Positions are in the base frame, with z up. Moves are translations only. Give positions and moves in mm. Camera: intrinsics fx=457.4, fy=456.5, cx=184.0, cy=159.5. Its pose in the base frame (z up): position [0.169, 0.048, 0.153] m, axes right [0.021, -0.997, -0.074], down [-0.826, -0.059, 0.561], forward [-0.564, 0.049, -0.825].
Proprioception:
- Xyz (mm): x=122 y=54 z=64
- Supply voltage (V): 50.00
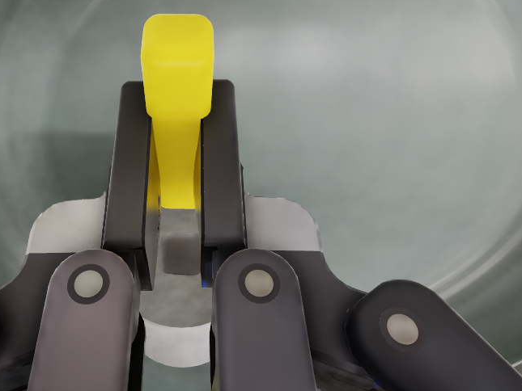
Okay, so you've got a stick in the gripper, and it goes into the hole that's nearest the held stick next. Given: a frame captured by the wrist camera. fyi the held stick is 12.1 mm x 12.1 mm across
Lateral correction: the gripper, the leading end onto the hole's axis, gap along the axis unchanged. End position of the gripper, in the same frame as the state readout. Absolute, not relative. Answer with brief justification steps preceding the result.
Now at x=122 y=54 z=64
Move by x=-1 y=0 z=2
x: 122 - 1 = 121
y: 54 + 0 = 54
z: 64 + 2 = 66
Final answer: x=121 y=54 z=66

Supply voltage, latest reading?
50.00 V

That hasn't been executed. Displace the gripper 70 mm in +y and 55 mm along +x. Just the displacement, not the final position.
x=55 y=70 z=0
